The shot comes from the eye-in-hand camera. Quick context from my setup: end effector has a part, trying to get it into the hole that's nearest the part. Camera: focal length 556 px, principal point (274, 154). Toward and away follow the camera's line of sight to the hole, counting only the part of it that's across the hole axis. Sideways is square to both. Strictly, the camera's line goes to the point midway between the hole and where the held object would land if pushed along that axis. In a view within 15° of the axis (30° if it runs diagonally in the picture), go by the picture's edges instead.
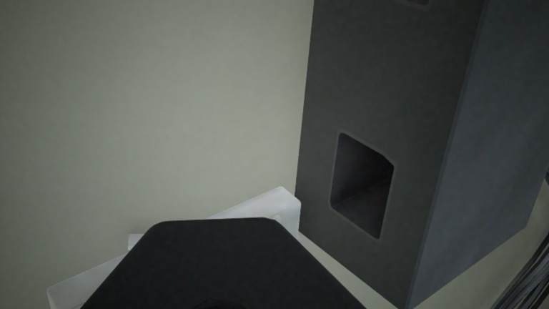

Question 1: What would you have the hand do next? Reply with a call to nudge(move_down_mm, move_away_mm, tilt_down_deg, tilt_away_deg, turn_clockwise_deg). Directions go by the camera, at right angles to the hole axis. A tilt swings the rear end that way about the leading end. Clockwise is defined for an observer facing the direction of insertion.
nudge(0.1, -3.8, 0, -3, -2)
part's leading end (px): (294, 215)
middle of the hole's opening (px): (359, 185)
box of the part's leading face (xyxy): [281, 185, 305, 246]
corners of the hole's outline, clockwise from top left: (339, 130), (395, 162), (378, 240), (329, 205)
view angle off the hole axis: 48.3°
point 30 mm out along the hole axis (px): (162, 280)
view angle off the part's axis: 58.8°
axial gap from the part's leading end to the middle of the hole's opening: 9.1 mm
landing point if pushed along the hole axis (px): (342, 192)
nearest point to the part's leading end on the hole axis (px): (310, 209)
